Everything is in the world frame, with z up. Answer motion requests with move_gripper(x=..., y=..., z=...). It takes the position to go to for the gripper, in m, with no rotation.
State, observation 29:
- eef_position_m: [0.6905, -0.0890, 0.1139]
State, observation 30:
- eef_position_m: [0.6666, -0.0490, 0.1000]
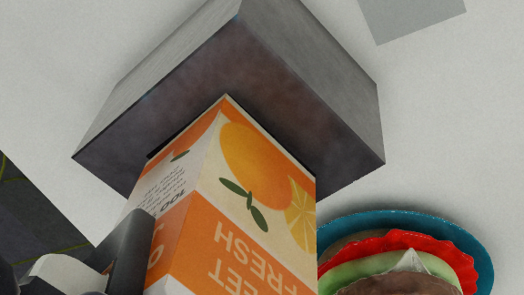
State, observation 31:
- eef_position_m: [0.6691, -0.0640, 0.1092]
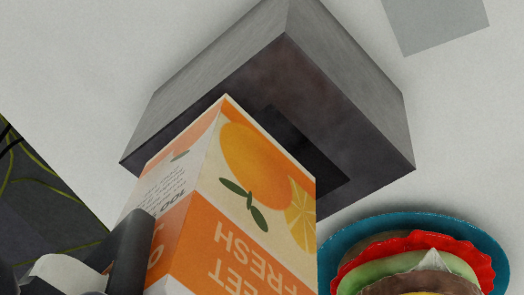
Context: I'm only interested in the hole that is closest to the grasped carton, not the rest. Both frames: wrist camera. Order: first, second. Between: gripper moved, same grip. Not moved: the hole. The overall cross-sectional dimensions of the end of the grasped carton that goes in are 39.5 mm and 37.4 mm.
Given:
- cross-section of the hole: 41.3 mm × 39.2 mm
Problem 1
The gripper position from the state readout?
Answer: [0.6691, -0.0640, 0.1092]
